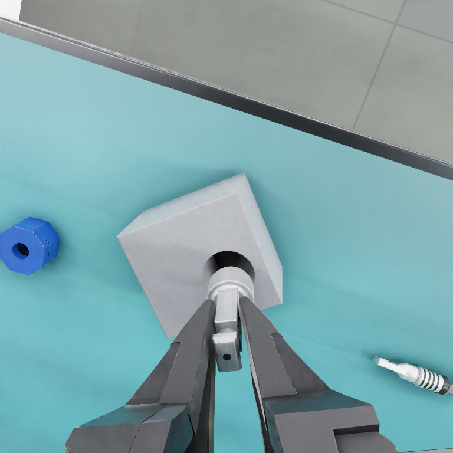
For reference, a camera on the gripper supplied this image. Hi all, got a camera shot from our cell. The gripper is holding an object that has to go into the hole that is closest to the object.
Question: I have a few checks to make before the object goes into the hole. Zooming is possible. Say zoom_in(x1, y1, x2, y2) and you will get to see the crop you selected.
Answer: zoom_in(160, 230, 350, 420)
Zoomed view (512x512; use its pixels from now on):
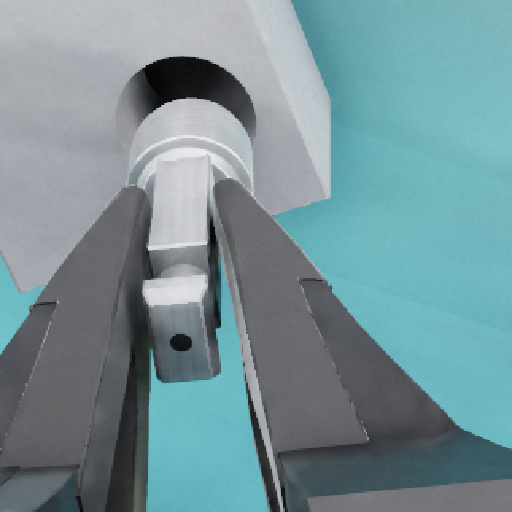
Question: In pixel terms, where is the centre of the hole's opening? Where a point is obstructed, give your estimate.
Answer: (185, 122)
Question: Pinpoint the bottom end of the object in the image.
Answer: (192, 146)
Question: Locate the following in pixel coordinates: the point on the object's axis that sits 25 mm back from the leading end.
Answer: (187, 220)
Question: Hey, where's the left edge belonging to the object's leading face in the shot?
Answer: (136, 134)
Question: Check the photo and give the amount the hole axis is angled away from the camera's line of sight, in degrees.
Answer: 25
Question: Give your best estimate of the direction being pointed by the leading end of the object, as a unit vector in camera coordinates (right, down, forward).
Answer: [0.04, -0.35, 0.94]
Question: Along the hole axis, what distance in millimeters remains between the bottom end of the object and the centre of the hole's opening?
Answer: 13.0 mm
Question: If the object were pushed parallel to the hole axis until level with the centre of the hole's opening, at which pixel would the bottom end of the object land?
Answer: (199, 117)
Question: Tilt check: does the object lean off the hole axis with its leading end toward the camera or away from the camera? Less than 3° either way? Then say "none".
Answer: none
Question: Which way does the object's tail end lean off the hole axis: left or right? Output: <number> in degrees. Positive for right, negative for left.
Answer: 5
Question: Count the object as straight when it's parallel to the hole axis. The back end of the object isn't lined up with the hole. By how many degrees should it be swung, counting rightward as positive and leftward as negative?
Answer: -5°
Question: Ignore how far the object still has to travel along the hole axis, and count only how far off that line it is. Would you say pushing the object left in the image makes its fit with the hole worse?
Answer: No
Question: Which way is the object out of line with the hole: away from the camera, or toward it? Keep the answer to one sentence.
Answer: It is out of line toward the camera.
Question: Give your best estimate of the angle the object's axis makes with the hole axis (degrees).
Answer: 5
